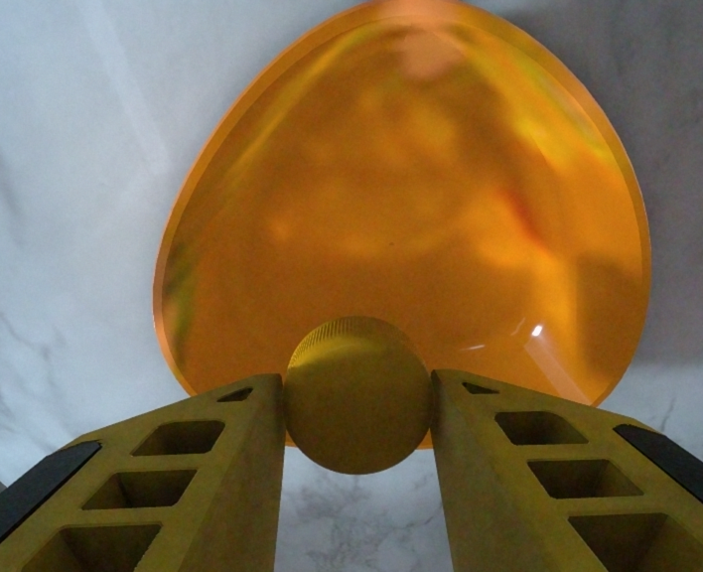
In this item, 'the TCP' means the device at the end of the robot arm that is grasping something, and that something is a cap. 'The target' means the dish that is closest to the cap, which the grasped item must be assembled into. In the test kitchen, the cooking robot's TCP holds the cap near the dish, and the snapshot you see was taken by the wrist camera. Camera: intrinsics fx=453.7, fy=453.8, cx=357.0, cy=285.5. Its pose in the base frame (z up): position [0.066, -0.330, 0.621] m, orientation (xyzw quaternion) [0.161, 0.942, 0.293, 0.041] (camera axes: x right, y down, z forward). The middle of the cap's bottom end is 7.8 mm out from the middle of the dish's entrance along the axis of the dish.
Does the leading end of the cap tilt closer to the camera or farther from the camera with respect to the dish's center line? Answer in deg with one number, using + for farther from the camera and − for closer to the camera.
23
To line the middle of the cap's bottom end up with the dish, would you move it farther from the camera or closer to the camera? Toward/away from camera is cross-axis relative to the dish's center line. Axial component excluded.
closer
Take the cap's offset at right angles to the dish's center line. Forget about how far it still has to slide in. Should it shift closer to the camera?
Yes
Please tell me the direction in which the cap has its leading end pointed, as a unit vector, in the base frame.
[0.14, 0.37, -0.92]
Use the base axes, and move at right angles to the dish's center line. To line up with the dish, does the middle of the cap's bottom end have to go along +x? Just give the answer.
no
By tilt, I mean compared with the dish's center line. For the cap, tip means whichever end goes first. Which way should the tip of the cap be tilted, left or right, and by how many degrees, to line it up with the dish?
Right, 3 degrees
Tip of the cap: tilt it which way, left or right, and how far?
3° to the right
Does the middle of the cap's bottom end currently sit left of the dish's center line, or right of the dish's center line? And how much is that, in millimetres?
13.0 mm left
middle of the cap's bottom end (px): (357, 383)
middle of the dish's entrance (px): (411, 315)
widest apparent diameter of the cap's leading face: 141 px
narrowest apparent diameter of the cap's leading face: 132 px
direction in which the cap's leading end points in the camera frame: [-0.02, -0.19, 0.98]
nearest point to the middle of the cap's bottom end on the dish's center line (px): (416, 339)
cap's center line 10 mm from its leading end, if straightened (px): (358, 421)
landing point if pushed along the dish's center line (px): (356, 358)
